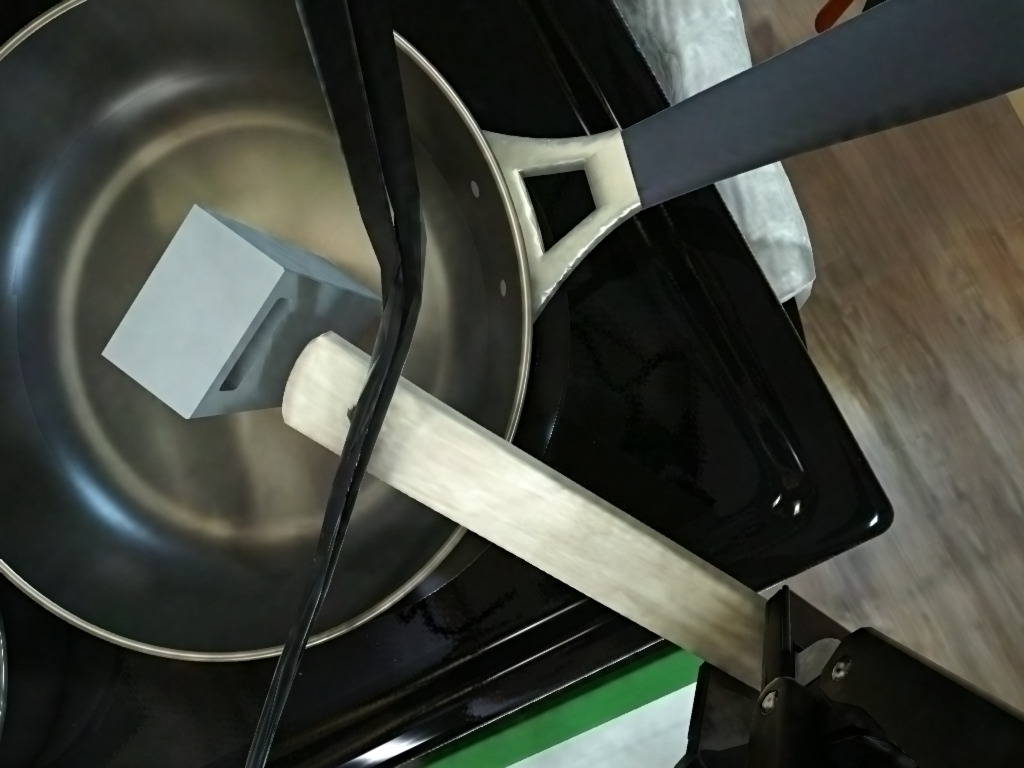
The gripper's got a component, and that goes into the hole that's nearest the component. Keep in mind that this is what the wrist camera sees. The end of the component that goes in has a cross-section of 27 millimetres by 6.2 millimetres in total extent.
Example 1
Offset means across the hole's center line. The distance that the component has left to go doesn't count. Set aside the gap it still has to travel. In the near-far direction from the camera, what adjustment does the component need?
Move it farther from the camera.

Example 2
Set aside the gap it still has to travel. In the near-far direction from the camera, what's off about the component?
It's too near the camera.

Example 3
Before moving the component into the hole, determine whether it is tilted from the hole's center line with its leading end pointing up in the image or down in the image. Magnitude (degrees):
Down, 6 degrees

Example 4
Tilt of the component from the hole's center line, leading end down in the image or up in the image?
Down

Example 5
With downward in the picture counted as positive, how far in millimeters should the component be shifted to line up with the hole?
+0.8 mm

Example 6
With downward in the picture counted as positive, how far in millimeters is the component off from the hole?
-0.8 mm

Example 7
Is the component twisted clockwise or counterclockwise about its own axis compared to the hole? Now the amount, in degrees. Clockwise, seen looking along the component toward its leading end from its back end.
Counterclockwise, 17 degrees

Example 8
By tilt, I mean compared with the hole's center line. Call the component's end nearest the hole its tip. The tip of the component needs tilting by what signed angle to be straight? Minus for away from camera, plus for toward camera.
-5°

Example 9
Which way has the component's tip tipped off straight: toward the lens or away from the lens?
Toward the lens, by 5°.
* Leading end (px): [294, 369]
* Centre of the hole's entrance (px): [256, 345]
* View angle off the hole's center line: 65 degrees
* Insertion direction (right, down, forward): [-0.81, -0.58, 0.08]
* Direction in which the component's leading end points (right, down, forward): [-0.86, -0.51, -0.01]
